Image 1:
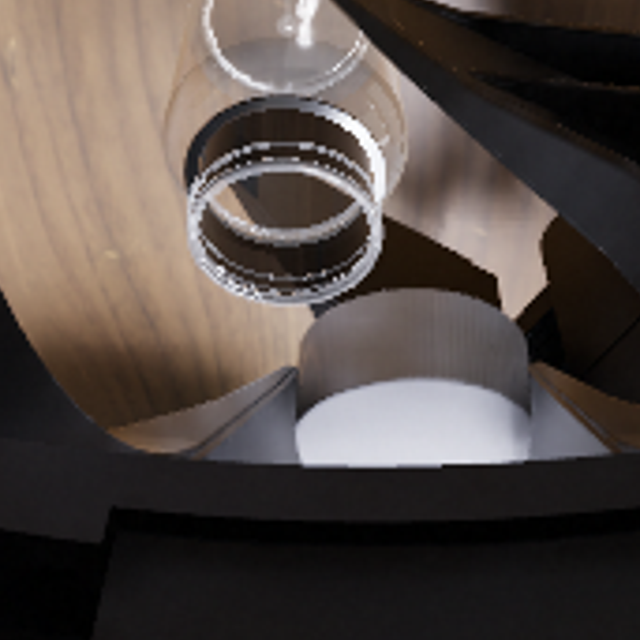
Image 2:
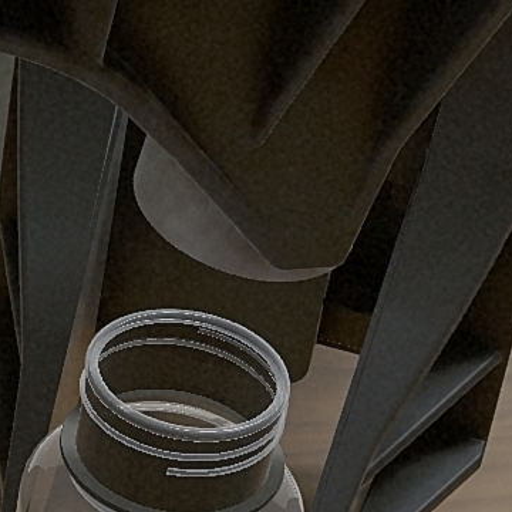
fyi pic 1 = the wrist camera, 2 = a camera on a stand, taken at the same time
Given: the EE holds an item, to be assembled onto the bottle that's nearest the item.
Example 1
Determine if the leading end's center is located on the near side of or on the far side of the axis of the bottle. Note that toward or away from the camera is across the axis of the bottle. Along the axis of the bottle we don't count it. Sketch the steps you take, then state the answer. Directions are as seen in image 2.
Image 2: leading end at (244, 206), bottle at (189, 368)
Image 1: leading end at (417, 358), bottle at (284, 240)
Let g be the gap along the axis, d the offset away from image 2's camera, and s the offset to the right in image 2
s ≈ 3.6 mm
In image 2 it looks 27.3 mm out along the axis: 0.81 g + 0.59 d = 27.3
In image 1 it looks 21.4 mm across the axis (right is positive): 0.92 d - 0.39 s = 21.4
Solving: g = 15.6 mm, d = 24.8 mm
So: Far side

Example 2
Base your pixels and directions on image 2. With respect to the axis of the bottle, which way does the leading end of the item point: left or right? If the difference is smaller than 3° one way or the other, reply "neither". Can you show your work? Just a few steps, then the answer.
Leading end at (244, 206)
10 mm back along its center line: (261, 158)
If it were straight, that would be at (255, 155)
The difference has a component of 7.1 px right
At about 6.27 px/mm, that's 7.1 / 6.27 = 1.1 mm
Its rear end leans asin(1.1 / 10) = 6° that way, so its leading end points left
So: Left

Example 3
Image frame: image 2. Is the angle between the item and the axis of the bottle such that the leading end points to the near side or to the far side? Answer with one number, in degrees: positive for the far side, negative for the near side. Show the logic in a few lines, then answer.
If it were straight, the item would be seen about 57° from end-on
It's seen about 55° from end-on
Its rear end leans 57 - 55 = 2° to the near side, so its leading end points to the far side
So: 2

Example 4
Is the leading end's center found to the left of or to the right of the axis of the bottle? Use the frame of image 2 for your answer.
Right
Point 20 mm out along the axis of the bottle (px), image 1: (284, 325)
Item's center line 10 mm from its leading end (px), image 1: (418, 406)
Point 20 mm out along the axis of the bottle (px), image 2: (209, 265)
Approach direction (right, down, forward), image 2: [-0.17, 0.78, 0.60]
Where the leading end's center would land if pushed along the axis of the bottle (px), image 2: (228, 285)
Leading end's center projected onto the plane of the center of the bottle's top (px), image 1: (407, 293)
